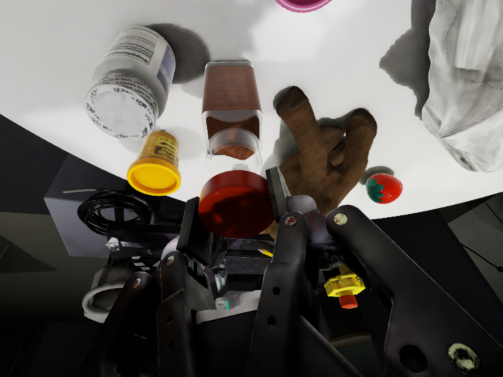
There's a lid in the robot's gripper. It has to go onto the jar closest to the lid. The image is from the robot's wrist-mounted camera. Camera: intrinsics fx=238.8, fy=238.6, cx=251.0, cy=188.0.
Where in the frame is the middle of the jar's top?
x=234, y=164

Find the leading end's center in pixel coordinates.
x=237, y=198

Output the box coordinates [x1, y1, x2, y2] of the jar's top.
[206, 142, 262, 182]

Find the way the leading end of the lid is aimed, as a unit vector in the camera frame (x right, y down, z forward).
[-0.06, -0.67, 0.74]

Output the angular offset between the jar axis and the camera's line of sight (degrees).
46

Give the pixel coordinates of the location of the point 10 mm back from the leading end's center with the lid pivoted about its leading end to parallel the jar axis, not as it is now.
x=238, y=212

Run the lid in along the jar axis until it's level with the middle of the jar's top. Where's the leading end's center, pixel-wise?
x=235, y=164

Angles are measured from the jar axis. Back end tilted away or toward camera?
toward

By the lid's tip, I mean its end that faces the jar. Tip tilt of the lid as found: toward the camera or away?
As found, the tip is tilted 10° away from the camera.

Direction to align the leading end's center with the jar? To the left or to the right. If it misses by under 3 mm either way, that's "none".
none

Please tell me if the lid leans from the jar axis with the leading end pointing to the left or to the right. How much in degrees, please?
2° right
